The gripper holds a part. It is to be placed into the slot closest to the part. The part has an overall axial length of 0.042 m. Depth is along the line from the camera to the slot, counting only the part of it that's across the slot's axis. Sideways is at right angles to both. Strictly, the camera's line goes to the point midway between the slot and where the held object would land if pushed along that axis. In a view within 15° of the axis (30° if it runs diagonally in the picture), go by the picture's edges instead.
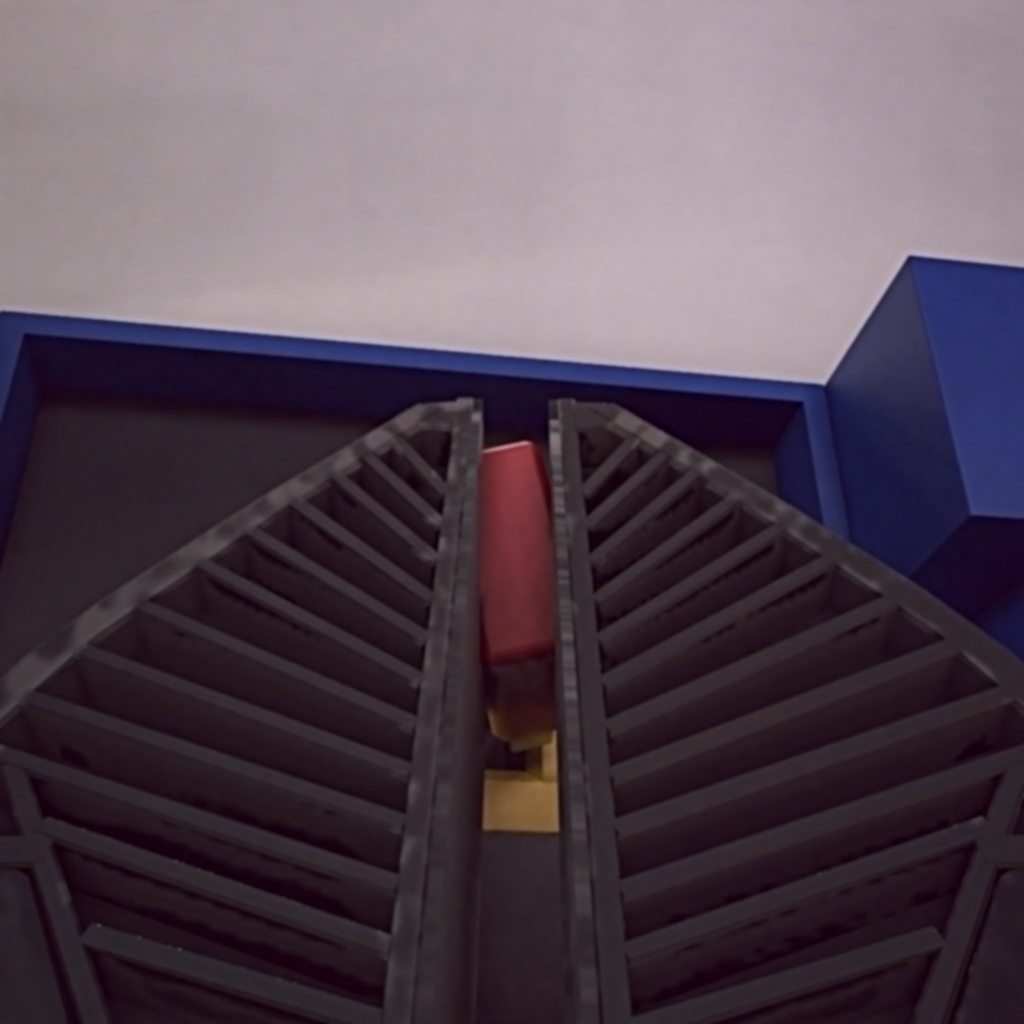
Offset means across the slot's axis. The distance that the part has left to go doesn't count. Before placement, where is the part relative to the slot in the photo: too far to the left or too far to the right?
It's too far to the right.

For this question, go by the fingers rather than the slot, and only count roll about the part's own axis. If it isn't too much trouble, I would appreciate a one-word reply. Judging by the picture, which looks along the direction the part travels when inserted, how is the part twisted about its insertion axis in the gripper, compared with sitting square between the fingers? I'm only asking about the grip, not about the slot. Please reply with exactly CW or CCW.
CCW

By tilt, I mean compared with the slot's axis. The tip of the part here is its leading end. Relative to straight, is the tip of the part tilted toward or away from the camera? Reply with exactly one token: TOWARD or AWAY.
AWAY

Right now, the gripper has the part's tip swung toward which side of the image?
Right

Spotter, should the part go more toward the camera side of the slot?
Yes

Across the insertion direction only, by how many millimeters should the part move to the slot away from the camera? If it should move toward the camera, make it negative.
-1 mm

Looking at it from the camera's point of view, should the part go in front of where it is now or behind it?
front

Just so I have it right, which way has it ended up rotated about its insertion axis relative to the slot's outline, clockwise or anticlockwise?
Anticlockwise

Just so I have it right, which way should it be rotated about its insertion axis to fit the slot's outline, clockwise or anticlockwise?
Clockwise
